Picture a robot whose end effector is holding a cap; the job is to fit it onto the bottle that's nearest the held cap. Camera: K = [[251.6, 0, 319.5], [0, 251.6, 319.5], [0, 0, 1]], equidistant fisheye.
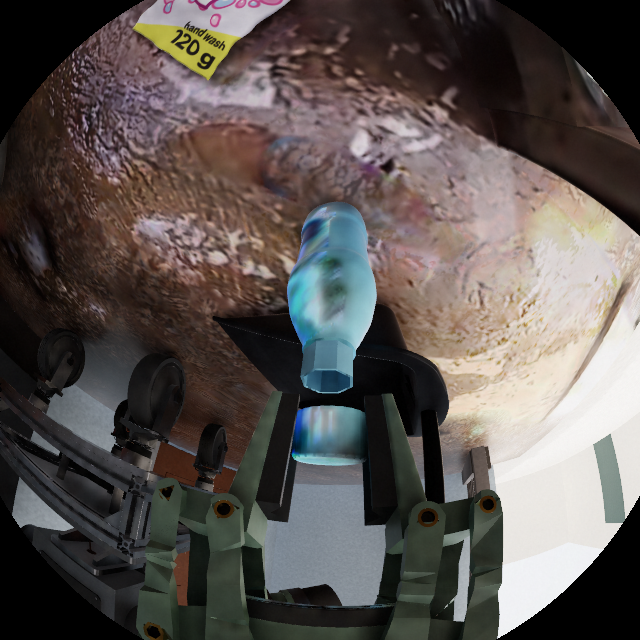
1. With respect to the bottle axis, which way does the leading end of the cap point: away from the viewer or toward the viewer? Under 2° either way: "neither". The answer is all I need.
Toward
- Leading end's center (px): (331,417)
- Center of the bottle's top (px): (327,382)
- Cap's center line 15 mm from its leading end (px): (329,450)
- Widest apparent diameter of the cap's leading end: 73 px
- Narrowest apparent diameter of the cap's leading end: 21 px
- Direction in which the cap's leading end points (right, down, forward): [0.05, -0.77, 0.63]
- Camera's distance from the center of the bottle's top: 12.3 cm
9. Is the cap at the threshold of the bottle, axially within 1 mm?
No
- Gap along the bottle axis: 19.5 mm
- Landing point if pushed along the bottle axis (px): (333,378)
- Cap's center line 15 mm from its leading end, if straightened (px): (329,450)
